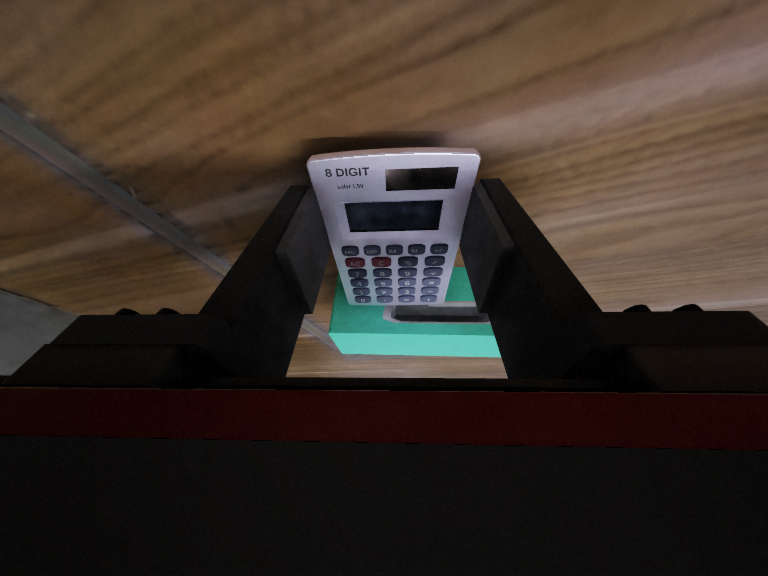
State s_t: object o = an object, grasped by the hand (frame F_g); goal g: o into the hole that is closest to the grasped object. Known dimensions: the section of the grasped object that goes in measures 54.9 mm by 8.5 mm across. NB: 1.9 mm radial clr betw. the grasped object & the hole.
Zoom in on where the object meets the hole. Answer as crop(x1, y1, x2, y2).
crop(210, 60, 550, 400)
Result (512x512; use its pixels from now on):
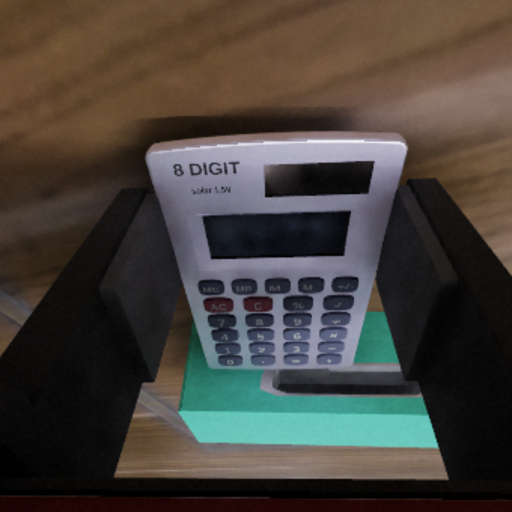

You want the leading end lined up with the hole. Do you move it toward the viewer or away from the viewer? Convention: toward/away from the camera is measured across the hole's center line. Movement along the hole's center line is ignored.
toward

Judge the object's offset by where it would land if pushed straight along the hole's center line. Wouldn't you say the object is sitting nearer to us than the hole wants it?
No

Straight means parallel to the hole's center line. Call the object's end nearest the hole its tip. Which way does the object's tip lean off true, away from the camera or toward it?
Toward

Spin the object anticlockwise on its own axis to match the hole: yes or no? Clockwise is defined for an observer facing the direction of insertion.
no

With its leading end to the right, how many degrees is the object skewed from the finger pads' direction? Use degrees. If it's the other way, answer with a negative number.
0
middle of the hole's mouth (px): [349, 379]
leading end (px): [279, 363]
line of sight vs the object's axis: 33 deg
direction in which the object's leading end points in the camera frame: [0.05, 0.59, 0.81]
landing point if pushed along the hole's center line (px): [279, 365]
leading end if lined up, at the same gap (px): [350, 377]
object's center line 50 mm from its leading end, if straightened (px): [275, 279]
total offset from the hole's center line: 27.4 mm
